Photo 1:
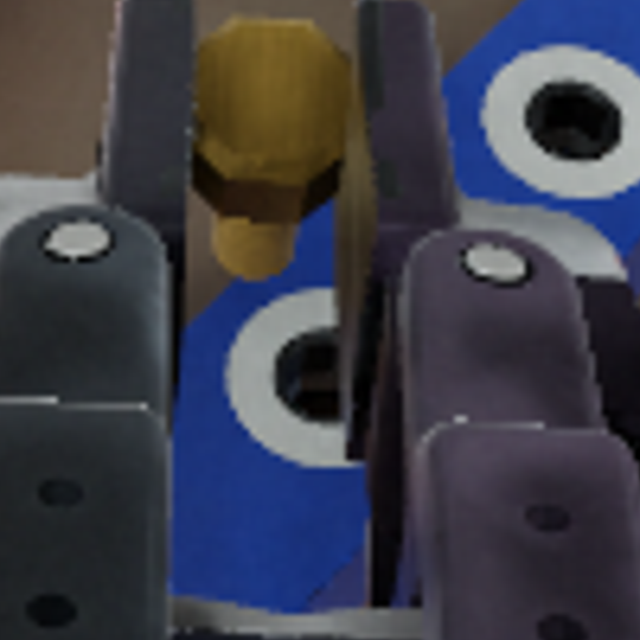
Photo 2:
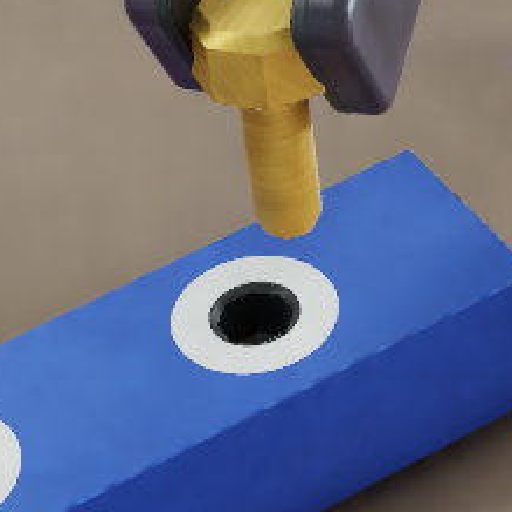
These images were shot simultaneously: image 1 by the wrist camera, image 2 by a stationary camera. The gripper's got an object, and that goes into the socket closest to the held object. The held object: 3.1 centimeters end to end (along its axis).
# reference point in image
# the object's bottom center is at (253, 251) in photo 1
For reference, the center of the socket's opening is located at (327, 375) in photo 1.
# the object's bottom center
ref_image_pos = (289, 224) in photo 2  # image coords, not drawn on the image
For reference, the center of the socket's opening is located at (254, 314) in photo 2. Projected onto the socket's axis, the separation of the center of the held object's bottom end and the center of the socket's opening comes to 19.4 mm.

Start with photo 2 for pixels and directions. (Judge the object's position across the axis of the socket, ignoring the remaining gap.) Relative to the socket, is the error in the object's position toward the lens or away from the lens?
Toward the lens
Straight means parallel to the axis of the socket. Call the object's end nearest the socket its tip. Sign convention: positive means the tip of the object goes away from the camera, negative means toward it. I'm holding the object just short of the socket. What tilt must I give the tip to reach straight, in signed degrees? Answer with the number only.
4.8
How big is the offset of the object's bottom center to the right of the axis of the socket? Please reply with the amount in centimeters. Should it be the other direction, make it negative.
+0.60
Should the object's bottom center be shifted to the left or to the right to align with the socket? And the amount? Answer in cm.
0.60 cm left
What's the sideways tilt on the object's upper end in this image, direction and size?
Right, 1.6°
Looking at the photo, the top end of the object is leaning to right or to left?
right
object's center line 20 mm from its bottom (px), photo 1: (264, 151)
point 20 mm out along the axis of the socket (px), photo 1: (340, 279)
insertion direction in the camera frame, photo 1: [-0.02, 0.53, 0.85]
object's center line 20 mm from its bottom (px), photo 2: (270, 82)
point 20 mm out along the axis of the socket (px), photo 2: (232, 192)
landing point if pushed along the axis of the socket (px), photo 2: (309, 341)
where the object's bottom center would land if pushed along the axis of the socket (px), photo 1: (247, 346)
